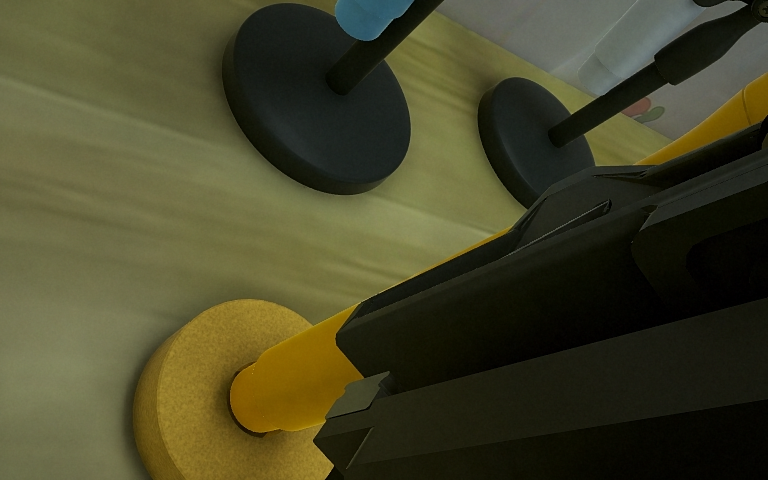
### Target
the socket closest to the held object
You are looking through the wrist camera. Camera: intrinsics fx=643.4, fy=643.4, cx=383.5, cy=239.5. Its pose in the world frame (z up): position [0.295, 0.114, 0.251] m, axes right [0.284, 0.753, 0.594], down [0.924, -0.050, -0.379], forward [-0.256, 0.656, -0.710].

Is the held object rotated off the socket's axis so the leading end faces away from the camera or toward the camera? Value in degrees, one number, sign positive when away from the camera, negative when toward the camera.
-7
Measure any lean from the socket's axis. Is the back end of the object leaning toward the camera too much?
No
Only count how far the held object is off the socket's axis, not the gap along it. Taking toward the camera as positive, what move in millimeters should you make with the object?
-4.6 mm
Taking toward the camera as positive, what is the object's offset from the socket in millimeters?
4.6 mm
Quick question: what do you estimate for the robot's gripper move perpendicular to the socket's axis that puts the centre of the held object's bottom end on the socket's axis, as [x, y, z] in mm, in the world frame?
[-0.3, 4.6, 0.0]
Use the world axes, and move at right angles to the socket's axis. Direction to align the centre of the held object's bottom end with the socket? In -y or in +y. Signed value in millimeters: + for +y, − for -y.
+4.6
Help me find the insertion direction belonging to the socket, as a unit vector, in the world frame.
[0.00, 0.00, -1.00]
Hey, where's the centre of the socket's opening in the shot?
(262, 398)
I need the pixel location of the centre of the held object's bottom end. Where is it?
(257, 399)
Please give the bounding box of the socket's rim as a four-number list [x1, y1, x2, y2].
[226, 361, 295, 437]
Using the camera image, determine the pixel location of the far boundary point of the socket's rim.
(292, 385)
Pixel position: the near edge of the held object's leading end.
(231, 411)
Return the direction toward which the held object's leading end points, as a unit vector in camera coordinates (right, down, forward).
[-0.69, 0.38, 0.62]
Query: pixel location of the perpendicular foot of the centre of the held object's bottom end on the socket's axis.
(268, 395)
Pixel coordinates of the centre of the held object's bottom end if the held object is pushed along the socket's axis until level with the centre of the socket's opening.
(251, 401)
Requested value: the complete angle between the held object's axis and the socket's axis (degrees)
8
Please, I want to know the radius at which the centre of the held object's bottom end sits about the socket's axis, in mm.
4.6
